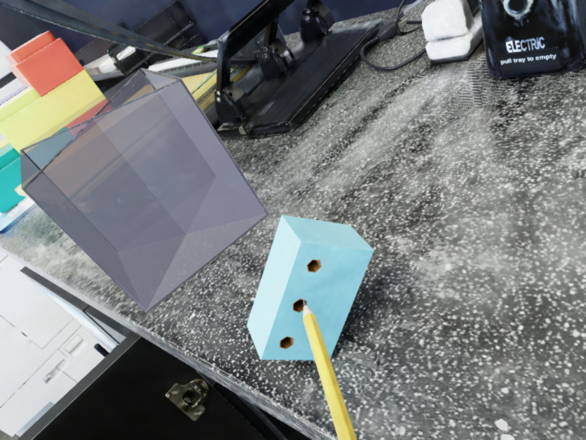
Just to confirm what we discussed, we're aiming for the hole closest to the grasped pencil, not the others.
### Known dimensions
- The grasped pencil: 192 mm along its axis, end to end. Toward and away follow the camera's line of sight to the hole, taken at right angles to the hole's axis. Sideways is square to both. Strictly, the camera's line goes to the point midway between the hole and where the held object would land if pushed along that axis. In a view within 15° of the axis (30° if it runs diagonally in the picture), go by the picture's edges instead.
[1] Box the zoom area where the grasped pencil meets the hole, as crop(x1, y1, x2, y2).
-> crop(260, 250, 360, 350)
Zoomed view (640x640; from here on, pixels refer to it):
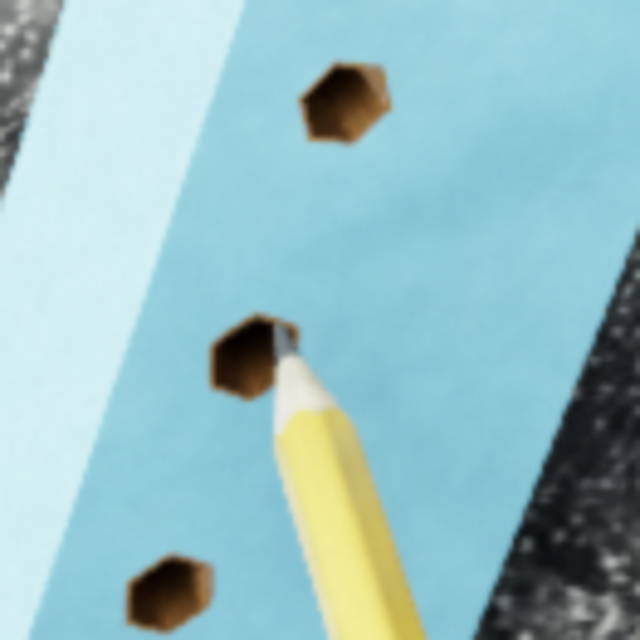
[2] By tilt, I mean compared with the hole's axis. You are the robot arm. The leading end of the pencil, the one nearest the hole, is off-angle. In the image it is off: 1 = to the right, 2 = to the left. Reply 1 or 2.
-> 1
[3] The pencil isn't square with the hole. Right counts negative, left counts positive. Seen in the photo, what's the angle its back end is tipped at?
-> 9.0°
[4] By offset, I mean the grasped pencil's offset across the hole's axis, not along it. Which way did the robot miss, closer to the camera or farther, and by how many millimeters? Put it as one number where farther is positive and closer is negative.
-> -8 mm
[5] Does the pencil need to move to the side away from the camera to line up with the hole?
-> Yes
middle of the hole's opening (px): (254, 357)
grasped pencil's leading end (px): (278, 324)
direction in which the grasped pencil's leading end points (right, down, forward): [-0.18, -0.50, 0.85]
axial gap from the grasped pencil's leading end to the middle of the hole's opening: 7 mm
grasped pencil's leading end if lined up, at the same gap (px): (279, 399)
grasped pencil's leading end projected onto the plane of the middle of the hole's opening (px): (253, 283)
